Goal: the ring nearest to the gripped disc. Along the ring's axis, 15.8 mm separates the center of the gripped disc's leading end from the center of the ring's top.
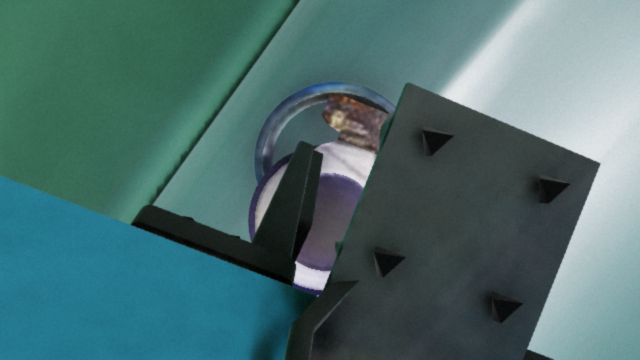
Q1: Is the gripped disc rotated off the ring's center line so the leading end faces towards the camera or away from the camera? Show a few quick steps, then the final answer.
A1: If it were straight, the gripped disc would be seen about 22° from end-on
It's seen about 14° from end-on
Its back end leans 22 - 14 = 8° towards the camera, so its leading end points away from the camera
=> away
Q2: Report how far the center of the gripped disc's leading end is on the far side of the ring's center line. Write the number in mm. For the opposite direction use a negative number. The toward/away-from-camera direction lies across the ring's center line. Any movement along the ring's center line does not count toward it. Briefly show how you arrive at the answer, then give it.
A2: Leading end at [335, 198], ring at [336, 165]
Gap along the axis ≈ 15.8 mm
Pushed straight on, it lands at [334, 178]
Its miss has a component of 12.8 px away from the camera
Scale that way ≈ 3.14 px/mm
Offset = 12.8 / 3.14 = 4.1 mm
=> 4.1
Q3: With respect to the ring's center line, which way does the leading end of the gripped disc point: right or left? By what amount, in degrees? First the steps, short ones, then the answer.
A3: Leading end at [335, 198]
10 mm back along its center line: [337, 207]
If it were straight, that would be at [337, 212]
The difference has a component of 0.8 px right
At about 3.77 px/mm, that's 0.8 / 3.77 = 0.2 mm
Its back end leans asin(0.2 / 10) = 1° that way, so its leading end points left
=> 1° left
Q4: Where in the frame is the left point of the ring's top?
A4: [253, 172]
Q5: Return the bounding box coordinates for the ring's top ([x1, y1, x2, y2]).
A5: [254, 85, 416, 239]
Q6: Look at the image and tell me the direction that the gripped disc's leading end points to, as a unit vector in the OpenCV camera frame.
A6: [-0.02, -0.22, 0.98]
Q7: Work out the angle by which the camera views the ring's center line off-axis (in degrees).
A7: 19
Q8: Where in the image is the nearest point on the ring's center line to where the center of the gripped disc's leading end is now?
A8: [337, 184]
